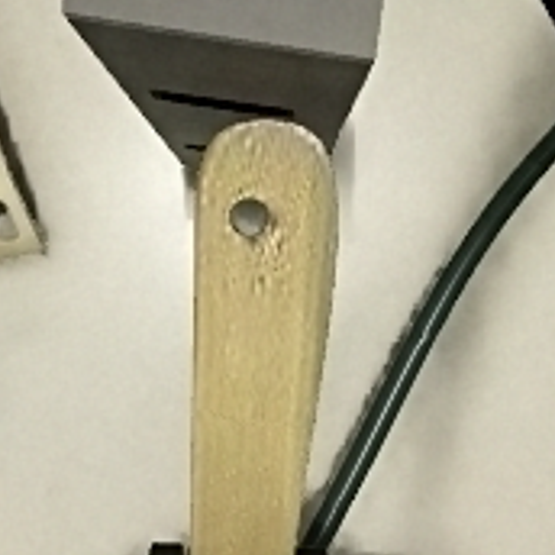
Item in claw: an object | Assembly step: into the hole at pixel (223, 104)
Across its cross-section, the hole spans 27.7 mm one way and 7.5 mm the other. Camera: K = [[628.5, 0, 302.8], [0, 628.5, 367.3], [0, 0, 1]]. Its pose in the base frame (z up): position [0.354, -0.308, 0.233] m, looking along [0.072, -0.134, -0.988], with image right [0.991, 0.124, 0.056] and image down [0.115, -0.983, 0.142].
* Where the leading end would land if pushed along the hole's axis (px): [275, 87]
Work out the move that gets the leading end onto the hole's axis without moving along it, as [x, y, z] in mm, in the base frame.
[-11.1, 0.0, -18.2]
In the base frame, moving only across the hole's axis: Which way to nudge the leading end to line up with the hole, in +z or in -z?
-z
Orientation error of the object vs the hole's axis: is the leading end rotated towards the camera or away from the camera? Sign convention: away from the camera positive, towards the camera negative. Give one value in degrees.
-8
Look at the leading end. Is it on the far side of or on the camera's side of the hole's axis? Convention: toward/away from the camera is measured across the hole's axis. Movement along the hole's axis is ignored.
Camera's side
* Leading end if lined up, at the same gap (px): [220, 133]
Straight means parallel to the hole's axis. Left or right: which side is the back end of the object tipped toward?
Right
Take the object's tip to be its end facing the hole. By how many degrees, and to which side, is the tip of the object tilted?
4° to the left
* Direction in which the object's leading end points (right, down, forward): [0.07, -0.96, -0.28]
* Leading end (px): [271, 120]
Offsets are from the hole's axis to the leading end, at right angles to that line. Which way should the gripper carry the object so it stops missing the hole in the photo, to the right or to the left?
It should carry it to the left.
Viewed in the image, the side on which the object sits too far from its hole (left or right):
Right
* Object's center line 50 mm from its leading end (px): [258, 373]
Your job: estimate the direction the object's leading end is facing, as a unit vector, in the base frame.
[-0.06, 0.99, 0.14]
